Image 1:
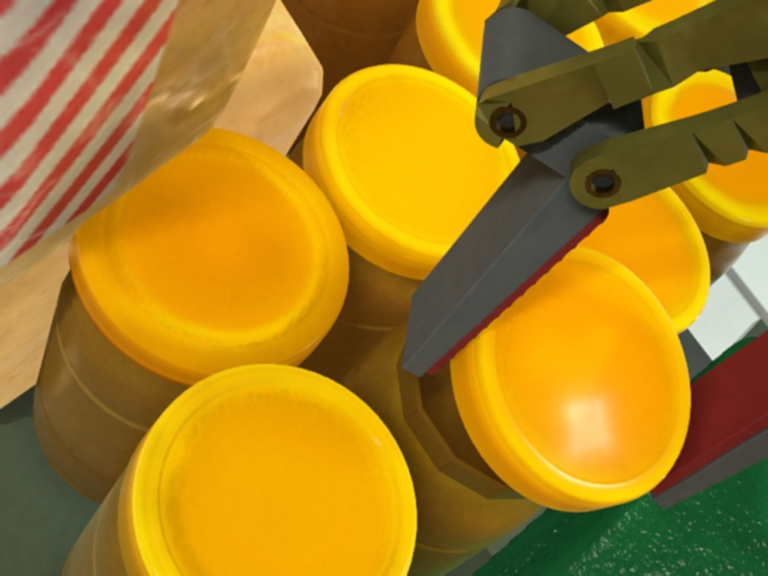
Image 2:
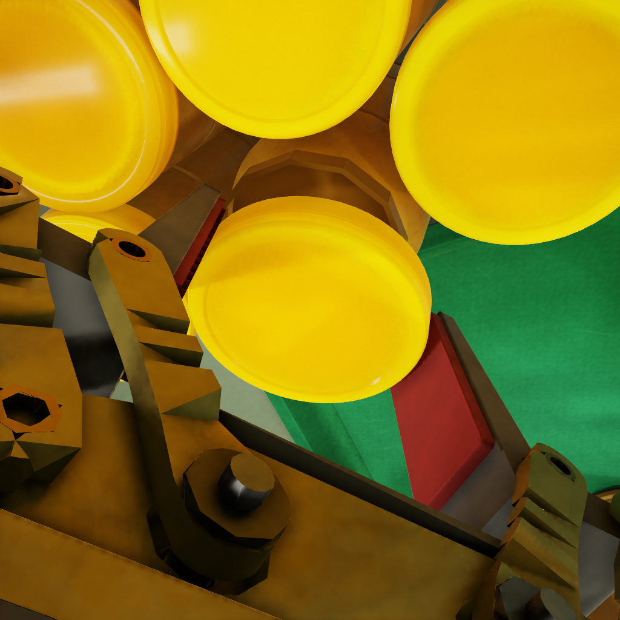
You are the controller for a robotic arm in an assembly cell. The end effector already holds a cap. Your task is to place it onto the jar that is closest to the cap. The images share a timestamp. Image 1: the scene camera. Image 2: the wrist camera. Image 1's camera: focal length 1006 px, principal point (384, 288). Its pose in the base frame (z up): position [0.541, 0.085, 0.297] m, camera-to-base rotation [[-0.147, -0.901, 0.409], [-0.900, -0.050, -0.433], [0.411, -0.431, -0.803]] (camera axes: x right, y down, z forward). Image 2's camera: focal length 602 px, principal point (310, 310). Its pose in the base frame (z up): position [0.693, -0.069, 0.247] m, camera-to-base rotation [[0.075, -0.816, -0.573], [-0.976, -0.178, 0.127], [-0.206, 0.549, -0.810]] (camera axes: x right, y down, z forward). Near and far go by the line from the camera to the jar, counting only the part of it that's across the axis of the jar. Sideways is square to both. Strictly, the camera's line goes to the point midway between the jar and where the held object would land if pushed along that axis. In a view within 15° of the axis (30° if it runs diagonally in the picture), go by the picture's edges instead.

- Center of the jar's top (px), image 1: (509, 384)
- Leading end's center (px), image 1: (562, 378)
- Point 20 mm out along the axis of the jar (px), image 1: (555, 352)
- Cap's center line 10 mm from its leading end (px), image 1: (590, 368)
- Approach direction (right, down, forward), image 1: [-0.41, 0.43, 0.80]
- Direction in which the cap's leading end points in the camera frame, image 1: [-0.46, 0.30, 0.83]
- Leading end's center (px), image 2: (311, 298)
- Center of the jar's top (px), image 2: (306, 254)
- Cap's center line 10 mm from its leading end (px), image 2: (304, 325)
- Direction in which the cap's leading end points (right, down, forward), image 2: [0.17, -0.67, 0.73]
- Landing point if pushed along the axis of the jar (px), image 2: (322, 270)
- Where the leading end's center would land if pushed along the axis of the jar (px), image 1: (529, 400)

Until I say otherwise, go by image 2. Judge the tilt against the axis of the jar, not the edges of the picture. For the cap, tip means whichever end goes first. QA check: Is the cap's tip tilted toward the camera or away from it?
The tip is tilted 7.3° toward the camera.

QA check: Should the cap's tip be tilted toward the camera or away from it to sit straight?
The tip should be tilted 7.3° away from the camera.

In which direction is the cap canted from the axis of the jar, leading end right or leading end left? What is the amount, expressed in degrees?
Left, 4.3 deg

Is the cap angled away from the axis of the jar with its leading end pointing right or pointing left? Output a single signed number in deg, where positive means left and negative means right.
+4.3

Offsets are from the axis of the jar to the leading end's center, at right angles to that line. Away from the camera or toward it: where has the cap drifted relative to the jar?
Away from it

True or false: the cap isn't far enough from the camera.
False

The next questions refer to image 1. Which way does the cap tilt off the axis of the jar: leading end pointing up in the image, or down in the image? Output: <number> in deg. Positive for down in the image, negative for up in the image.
-8.3
